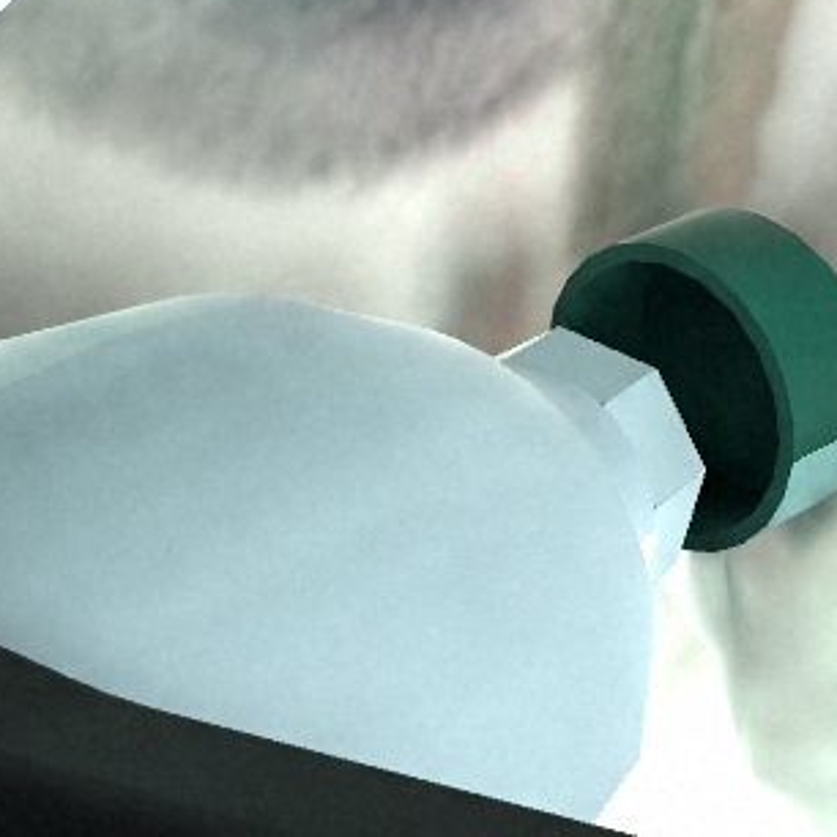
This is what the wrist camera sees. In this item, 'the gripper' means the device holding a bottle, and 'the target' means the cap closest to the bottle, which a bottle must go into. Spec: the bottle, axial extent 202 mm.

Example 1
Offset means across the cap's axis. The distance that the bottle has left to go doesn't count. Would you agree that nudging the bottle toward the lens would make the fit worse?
No
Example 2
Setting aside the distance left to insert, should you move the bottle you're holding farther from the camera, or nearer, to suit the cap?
Nearer
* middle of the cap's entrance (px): [664, 400]
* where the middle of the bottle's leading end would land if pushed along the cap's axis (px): [654, 424]
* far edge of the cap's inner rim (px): [578, 442]
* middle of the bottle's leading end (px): [576, 462]
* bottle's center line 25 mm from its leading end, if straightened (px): [395, 550]
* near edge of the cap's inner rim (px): [759, 353]
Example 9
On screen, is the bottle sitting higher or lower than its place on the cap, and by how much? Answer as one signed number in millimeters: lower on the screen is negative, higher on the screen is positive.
-1.8 mm
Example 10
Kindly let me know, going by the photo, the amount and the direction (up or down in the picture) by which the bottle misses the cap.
Down, 1.8 mm
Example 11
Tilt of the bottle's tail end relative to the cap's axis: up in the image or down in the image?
down
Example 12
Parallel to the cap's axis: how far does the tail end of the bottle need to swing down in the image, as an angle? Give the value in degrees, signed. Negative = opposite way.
-5
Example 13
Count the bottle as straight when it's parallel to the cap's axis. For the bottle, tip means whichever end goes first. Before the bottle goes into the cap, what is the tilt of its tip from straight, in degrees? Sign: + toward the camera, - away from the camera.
-16°
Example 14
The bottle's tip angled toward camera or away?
away
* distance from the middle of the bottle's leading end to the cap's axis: 3.4 mm
